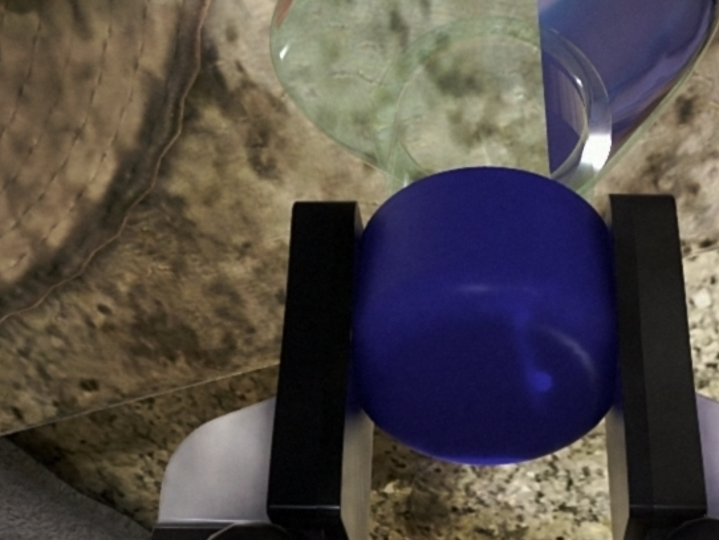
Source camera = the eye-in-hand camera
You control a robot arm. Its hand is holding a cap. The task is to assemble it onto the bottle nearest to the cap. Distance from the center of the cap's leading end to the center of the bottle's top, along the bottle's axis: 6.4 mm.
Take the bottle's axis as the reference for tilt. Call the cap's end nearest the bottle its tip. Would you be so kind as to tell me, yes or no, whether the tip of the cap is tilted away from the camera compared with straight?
No
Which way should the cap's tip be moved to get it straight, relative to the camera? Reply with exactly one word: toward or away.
away
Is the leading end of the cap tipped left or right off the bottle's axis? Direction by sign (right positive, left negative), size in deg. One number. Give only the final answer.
0
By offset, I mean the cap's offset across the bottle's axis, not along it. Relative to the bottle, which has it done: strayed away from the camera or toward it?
away
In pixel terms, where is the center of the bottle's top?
[489, 188]
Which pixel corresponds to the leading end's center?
[485, 267]
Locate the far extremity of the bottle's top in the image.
[488, 272]
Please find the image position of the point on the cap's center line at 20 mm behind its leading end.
[484, 394]
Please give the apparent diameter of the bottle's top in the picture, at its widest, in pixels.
210 px
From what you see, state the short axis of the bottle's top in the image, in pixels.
178 px
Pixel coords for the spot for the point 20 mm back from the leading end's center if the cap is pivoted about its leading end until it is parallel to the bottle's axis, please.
[484, 381]
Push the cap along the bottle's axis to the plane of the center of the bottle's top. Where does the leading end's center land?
[486, 237]
